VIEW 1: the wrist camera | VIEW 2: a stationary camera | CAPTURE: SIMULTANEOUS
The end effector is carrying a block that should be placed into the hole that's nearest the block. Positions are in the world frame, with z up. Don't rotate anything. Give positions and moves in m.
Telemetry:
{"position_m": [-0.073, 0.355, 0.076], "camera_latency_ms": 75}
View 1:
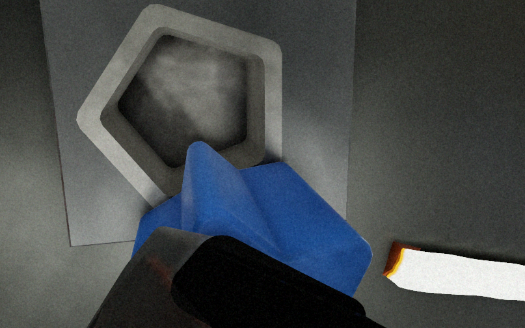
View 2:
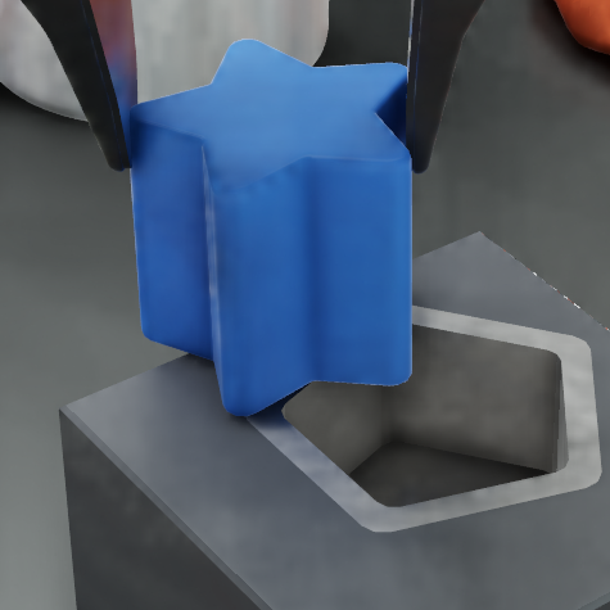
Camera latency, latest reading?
75 ms
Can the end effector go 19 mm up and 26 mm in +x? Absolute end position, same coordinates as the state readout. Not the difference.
[-0.047, 0.355, 0.095]
